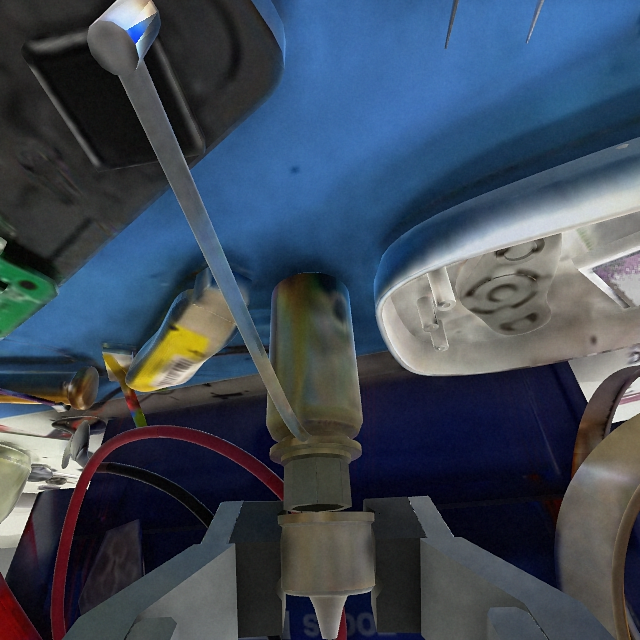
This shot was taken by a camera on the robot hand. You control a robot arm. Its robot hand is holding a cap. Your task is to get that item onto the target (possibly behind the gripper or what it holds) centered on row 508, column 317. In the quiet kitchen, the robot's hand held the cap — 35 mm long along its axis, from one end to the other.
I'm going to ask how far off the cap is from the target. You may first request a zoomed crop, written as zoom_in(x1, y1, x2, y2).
zoom_in(230, 420, 450, 640)
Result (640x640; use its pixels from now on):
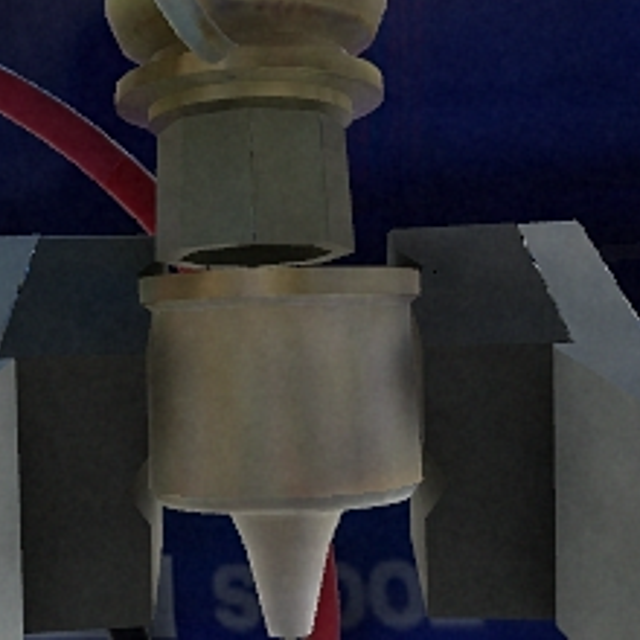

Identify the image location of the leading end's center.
(278, 276)

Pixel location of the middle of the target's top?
(255, 256)

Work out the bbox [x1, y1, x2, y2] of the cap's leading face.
[138, 266, 419, 284]

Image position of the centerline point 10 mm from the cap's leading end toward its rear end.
(284, 449)

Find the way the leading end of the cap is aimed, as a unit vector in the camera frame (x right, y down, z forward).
[-0.03, -0.86, 0.52]

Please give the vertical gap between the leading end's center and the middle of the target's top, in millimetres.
1

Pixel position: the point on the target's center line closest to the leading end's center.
(256, 274)

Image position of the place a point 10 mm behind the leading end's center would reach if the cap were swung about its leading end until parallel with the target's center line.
(286, 449)

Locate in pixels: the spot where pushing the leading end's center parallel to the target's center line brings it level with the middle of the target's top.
(278, 258)

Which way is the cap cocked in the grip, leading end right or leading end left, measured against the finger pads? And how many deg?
0.1° left

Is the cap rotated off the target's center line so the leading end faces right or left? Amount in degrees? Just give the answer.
0.9° right

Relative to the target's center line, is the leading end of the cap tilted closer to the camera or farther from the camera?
closer

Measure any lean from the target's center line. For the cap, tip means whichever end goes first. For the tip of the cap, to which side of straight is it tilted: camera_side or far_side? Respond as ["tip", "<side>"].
["tip", "camera_side"]

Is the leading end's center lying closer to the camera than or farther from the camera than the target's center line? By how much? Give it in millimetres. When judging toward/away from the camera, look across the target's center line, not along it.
2 mm farther

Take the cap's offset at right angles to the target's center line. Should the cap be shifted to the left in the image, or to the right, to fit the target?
It should be shifted to the left.

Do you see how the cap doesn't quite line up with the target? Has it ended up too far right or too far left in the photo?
It's ended up too far right.
